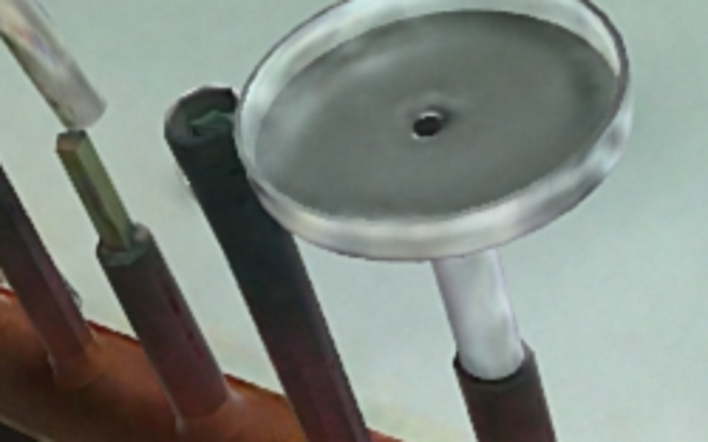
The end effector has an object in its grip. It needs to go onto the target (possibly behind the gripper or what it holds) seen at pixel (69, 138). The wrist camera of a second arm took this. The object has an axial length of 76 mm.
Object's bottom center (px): [83, 111]
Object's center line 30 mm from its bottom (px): [27, 30]
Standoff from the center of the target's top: 0.0023 m
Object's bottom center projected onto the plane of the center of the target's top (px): [87, 118]
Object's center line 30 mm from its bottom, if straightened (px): [37, 18]
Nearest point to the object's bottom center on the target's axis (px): [65, 131]
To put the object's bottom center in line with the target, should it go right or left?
Left
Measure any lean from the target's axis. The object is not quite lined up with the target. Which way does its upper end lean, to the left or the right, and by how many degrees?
To the left, 6°
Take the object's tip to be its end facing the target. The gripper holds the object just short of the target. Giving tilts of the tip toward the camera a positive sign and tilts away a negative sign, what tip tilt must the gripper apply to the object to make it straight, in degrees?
+4°
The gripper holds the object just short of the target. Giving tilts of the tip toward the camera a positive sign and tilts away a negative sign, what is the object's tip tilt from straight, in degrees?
-4°
